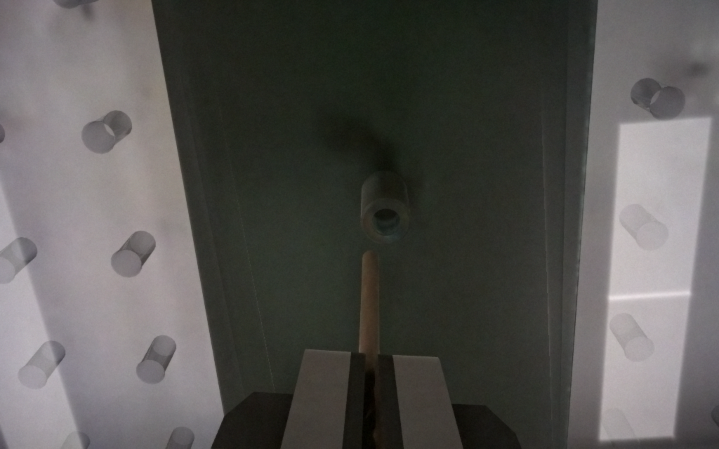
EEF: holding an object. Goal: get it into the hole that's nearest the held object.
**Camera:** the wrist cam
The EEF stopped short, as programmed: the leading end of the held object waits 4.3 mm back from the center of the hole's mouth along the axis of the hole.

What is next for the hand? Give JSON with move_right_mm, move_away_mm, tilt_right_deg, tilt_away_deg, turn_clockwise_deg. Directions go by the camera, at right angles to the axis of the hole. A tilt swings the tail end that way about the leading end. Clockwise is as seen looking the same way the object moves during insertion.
{"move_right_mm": 2.5, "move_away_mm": -3.8, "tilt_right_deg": 1, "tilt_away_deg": -5, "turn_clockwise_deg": 0}
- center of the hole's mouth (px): x=386, y=222
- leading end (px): x=370, y=256
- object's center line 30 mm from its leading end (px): x=368, y=392
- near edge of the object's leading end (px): x=370, y=249
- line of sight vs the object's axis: 31°
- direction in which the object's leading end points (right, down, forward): [0.02, -0.47, 0.88]
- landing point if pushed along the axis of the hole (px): x=370, y=245
